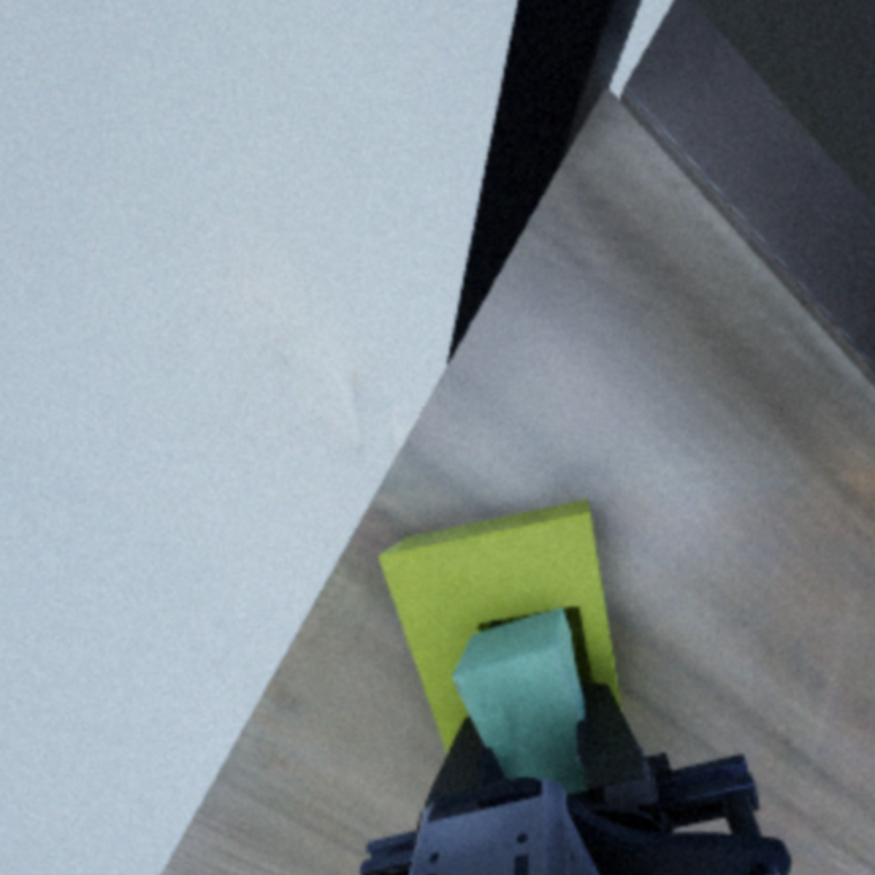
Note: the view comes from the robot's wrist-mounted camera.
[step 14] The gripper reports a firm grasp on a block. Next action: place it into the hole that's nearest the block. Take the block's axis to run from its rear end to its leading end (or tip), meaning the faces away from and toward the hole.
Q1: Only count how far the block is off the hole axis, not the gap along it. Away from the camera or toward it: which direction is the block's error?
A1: Toward the camera.
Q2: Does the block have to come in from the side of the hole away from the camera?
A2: No
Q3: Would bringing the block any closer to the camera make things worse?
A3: Yes
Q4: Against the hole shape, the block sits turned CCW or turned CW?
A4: CCW
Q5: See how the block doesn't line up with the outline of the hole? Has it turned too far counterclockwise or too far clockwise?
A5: counterclockwise
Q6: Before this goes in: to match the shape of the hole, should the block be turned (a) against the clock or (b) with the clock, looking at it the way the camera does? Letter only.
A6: b
